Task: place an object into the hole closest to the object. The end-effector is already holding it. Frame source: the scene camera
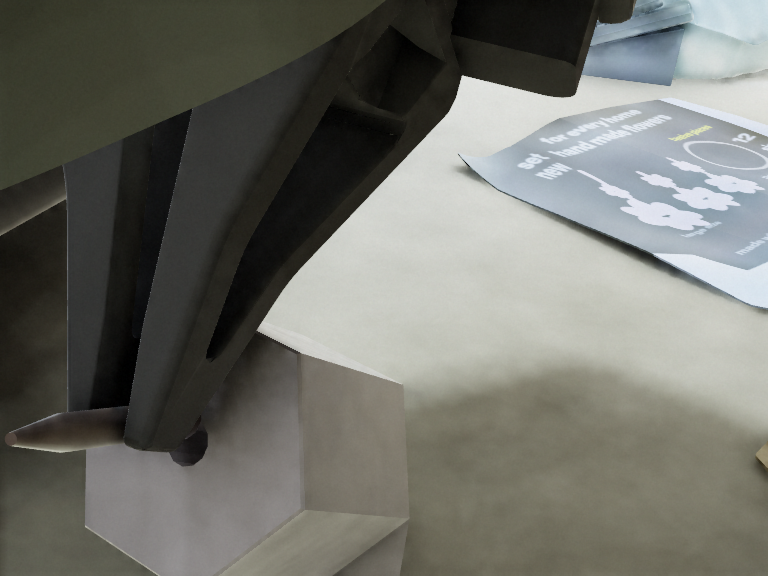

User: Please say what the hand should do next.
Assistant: Swing the object's rear end 6.7° up in the image and 14.8° away from the camera, pivoting on its leading end. Shift the object 3.9 mm down in the image and 0.7 mm away from the camera. Then slide it straight in.
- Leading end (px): [184, 417]
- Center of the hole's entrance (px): [187, 442]
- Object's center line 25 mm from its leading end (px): [117, 425]
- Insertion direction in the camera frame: [0.44, 0.20, 0.88]
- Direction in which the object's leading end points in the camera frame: [0.22, 0.06, 0.97]
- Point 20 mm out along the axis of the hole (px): [109, 430]
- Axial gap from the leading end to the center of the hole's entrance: 3.3 mm
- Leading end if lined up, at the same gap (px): [175, 440]
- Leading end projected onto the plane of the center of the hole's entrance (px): [195, 419]
